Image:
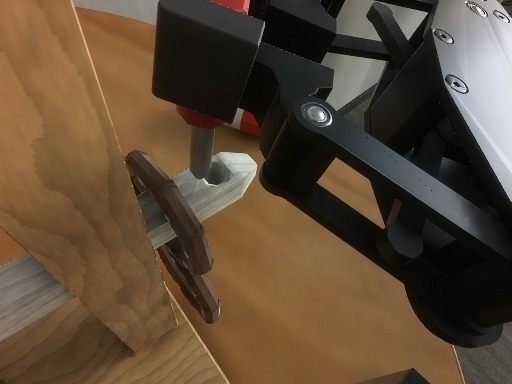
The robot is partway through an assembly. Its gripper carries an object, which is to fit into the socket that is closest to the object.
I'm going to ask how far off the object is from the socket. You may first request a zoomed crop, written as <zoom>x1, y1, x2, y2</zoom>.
<zoom>140, 100, 260, 220</zoom>
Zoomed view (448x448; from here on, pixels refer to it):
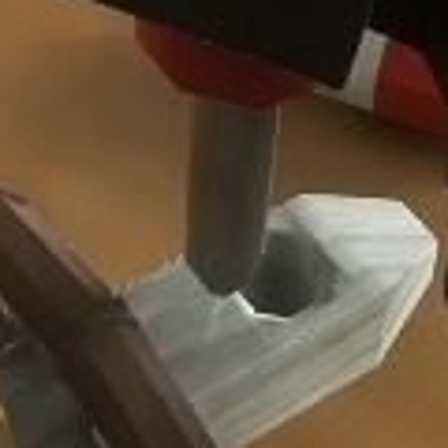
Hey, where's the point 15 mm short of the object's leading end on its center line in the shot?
[231, 163]
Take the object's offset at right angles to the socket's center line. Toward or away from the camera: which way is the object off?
Toward the camera
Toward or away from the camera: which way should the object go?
Away from the camera
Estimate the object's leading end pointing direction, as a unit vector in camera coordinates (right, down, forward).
[-0.18, 0.58, 0.80]
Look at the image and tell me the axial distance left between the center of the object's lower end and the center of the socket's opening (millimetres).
3.0 mm
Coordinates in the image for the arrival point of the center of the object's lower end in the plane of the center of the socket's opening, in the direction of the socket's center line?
[222, 306]
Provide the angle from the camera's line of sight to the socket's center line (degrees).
35.6°
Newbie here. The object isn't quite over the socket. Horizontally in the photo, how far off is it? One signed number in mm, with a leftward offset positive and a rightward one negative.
+4.9 mm
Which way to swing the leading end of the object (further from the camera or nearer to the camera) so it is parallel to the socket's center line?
further
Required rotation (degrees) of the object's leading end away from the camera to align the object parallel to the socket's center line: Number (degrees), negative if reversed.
2.5
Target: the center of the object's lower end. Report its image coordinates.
[221, 286]
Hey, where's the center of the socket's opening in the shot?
[279, 274]
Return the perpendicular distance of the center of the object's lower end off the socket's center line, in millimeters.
5.9 mm
